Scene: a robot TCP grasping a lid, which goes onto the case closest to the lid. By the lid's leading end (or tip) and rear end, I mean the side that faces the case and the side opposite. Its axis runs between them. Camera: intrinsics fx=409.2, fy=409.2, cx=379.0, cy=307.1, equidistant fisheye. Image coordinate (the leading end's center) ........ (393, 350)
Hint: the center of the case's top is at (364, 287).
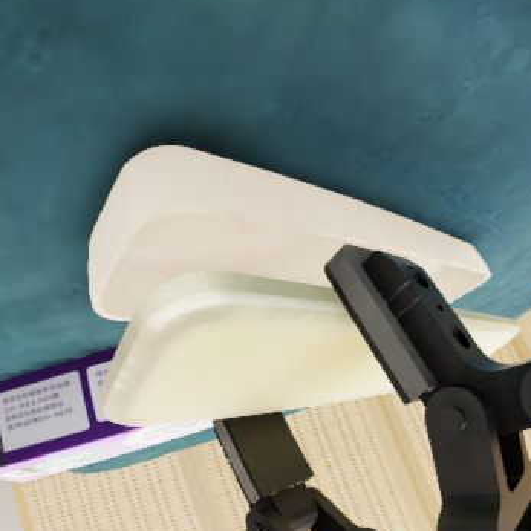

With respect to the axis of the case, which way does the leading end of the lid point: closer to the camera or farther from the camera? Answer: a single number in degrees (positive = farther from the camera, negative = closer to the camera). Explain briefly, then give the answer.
If it were straight, the lid would be seen about 80° from end-on
It's seen about 73° from end-on
Its rear end leans 80 - 73 = 7° closer to the camera, so its leading end points farther from the camera
So: 7
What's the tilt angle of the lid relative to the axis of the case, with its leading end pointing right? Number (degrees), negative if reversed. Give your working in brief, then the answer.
Leading end at (393, 350)
10 mm back along its center line: (406, 373)
If it were straight, that would be at (404, 375)
The difference has a component of 2.6 px right
At about 2.79 px/mm, that's 2.6 / 2.79 = 0.9 mm
Its rear end leans asin(0.9 / 10) = 5° that way, so its leading end points left
So: -5
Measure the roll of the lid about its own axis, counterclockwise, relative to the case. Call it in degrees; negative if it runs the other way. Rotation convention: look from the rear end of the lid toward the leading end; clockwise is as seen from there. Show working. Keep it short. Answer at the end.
Across its leading end, its midline runs from (345, 387) to (448, 305)
Matched to the case, that would run from (347, 387) to (447, 305)
So it's rolled about 2° clockwise
So: -2
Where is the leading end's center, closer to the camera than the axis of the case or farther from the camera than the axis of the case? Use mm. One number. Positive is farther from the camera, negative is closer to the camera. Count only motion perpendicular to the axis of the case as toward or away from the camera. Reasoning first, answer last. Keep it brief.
Leading end at (393, 350), case at (364, 287)
Gap along the axis ≈ 26.5 mm
Pushed straight on, it lands at (364, 287)
Its miss has a component of 0.3 px closer to the camera
Scale that way ≈ 0.87 px/mm
Offset = 0.3 / 0.87 = 0.3 mm
So: -0.3
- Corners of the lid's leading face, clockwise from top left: (165, 253), (520, 319), (449, 372), (87, 411)
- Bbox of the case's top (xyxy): [97, 210, 489, 321]
